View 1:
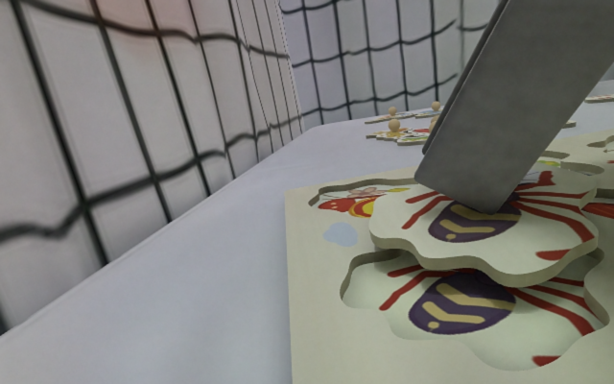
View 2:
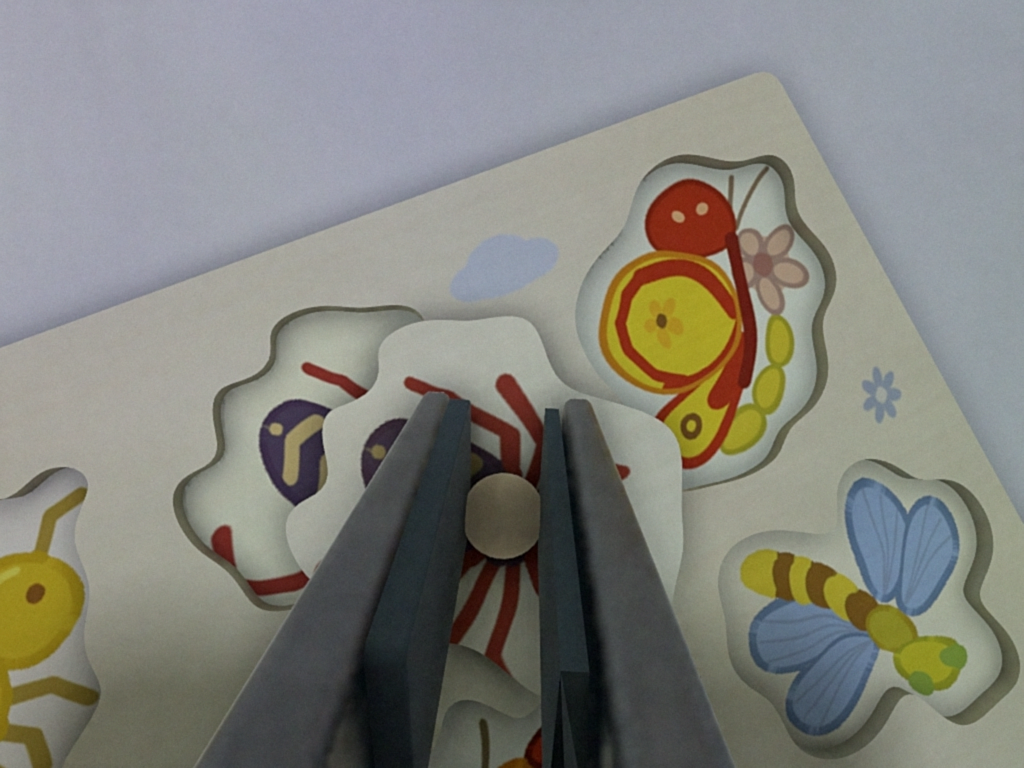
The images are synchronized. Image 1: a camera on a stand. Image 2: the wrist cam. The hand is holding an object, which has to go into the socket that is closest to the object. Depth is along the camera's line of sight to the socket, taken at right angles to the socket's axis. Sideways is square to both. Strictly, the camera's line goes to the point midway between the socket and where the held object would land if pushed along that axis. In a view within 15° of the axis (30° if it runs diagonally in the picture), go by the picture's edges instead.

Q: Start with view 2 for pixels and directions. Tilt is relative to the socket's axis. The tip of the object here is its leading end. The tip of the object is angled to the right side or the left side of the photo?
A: It is angled to the right side.

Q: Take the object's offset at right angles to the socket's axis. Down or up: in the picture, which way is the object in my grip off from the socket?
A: down

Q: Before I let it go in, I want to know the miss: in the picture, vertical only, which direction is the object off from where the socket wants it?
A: Down

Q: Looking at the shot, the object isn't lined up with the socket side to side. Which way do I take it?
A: Left

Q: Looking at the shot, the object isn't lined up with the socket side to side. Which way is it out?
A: Right

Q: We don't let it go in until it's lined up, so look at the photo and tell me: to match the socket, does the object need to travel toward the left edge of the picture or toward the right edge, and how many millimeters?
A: Toward the left edge, 20 mm
